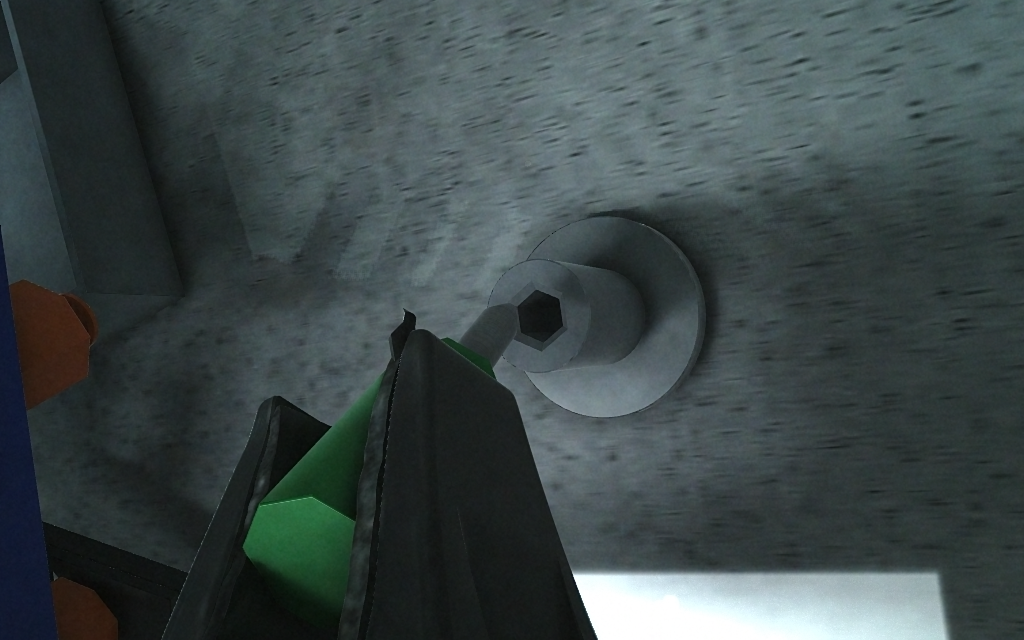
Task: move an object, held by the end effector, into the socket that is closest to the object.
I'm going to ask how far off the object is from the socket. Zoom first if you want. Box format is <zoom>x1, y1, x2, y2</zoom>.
<zoom>410, 200, 630, 420</zoom>
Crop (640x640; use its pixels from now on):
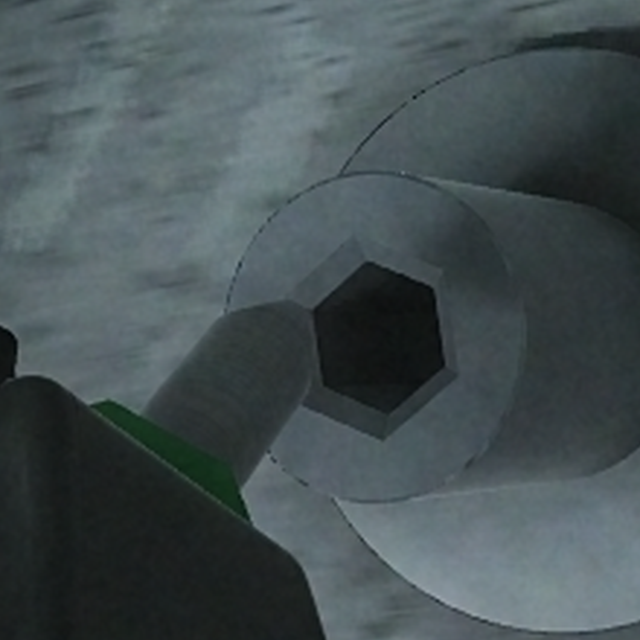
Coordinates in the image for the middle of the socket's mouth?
(368,337)
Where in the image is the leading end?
(287,321)
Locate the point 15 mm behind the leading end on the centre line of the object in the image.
(214,419)
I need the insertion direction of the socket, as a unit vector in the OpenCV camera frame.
[0.44, 0.01, 0.90]
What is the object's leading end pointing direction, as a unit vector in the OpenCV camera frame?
[0.27, -0.37, 0.89]
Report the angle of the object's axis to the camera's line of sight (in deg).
27 deg
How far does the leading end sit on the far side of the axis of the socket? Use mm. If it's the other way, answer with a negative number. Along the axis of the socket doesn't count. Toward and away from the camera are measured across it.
0
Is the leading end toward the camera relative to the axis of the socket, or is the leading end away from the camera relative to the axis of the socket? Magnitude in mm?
0 mm
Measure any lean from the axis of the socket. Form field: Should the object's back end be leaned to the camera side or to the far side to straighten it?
The back end should be leaned 10° to the far side.
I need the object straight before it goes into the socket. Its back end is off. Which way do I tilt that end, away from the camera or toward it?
Away from the camera.
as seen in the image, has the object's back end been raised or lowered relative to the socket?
it's been lowered.
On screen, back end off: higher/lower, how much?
Lower, 22°
